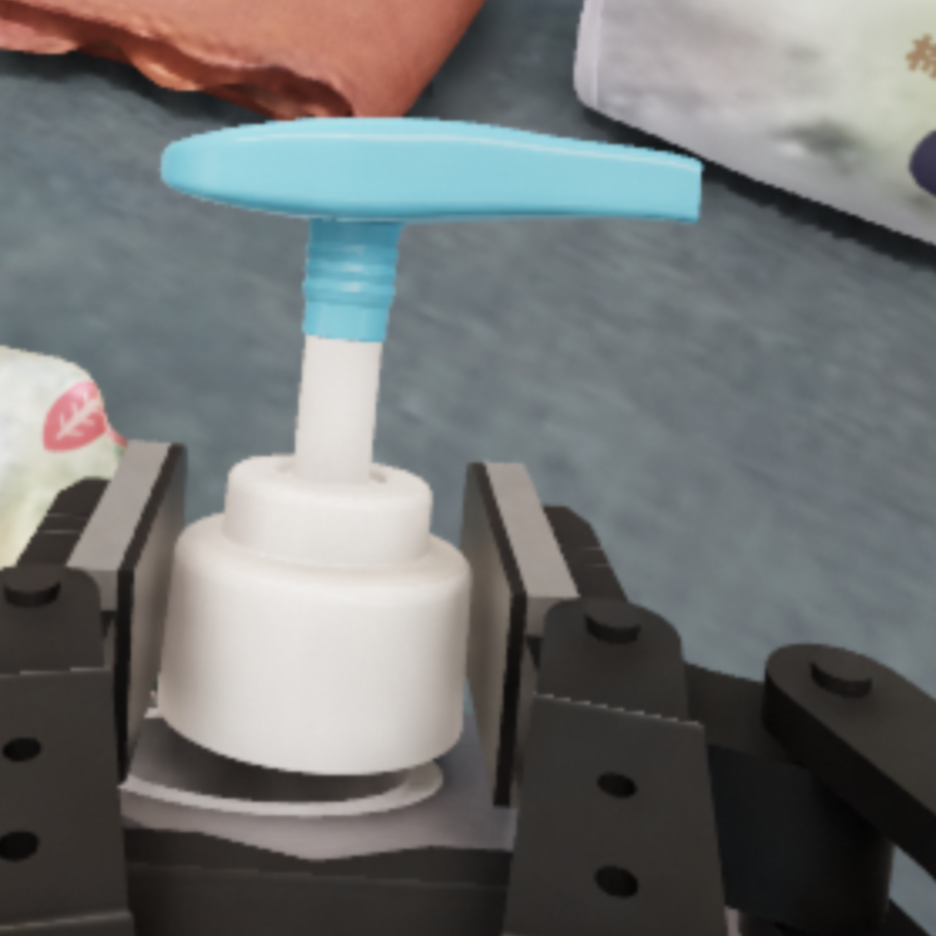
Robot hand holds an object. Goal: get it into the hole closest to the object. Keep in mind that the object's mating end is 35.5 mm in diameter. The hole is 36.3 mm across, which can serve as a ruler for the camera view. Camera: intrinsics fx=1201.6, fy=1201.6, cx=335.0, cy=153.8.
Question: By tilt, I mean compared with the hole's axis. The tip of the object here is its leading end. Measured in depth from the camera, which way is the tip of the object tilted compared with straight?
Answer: Away from the camera
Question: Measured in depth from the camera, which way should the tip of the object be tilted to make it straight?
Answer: Toward the camera
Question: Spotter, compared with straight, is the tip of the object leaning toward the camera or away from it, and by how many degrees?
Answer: Away from the camera, 8.6°
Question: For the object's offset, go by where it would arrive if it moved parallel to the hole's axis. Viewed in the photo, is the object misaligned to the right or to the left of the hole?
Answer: Right
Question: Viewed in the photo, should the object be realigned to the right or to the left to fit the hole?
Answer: Left
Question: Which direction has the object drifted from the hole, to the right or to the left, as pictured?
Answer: It has drifted to the right.
